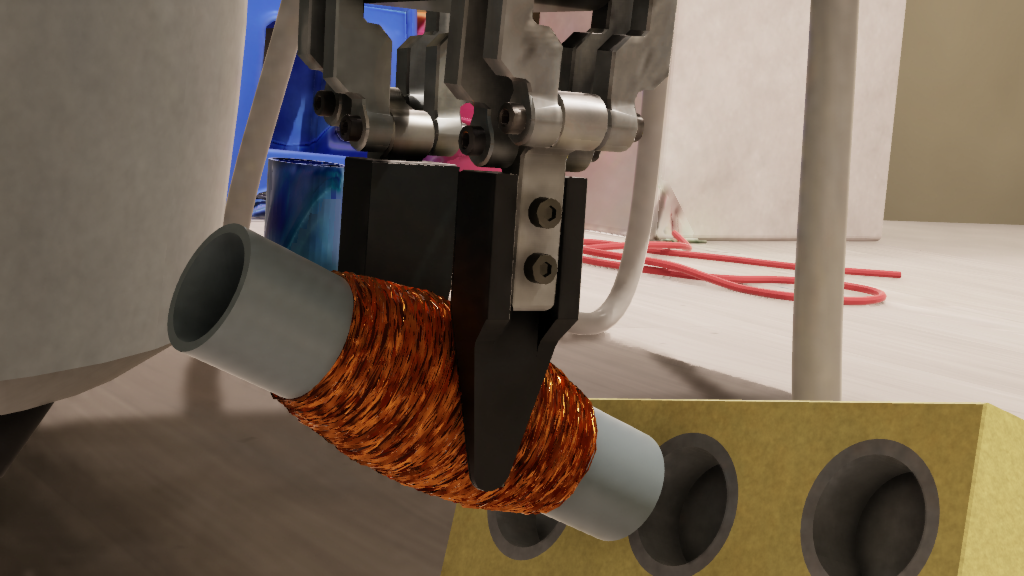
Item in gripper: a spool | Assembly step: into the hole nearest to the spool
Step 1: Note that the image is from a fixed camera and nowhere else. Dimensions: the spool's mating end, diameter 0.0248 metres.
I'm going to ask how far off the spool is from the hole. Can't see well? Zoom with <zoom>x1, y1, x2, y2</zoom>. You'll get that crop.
<zoom>280, 66, 790, 576</zoom>
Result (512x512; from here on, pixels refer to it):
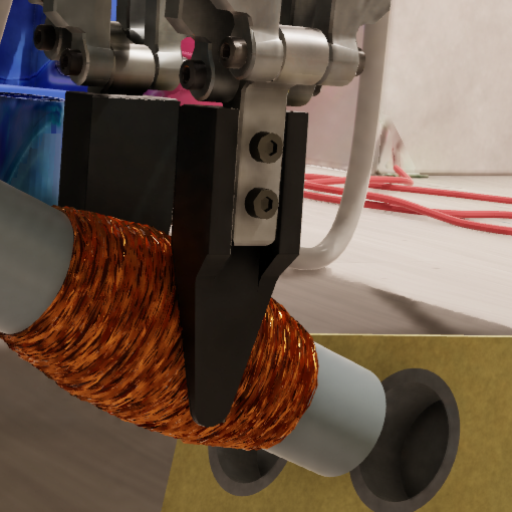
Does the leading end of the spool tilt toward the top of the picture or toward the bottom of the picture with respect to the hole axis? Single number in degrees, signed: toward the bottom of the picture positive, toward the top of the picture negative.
+5
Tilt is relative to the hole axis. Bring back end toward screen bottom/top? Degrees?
Toward screen bottom, 5°
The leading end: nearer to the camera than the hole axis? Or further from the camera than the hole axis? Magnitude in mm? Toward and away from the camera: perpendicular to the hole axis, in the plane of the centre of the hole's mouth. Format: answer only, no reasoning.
further, 0.6 mm
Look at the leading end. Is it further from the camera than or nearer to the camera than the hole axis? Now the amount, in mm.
further, 0.6 mm
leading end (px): [342, 421]
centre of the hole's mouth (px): [402, 441]
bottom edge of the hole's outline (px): [383, 500]
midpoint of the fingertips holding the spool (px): [161, 405]
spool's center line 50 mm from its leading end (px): [170, 338]
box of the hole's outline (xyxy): [358, 381, 448, 502]
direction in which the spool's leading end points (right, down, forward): [0.72, 0.40, 0.57]
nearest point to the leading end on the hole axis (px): [344, 421]
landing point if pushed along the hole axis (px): [400, 441]
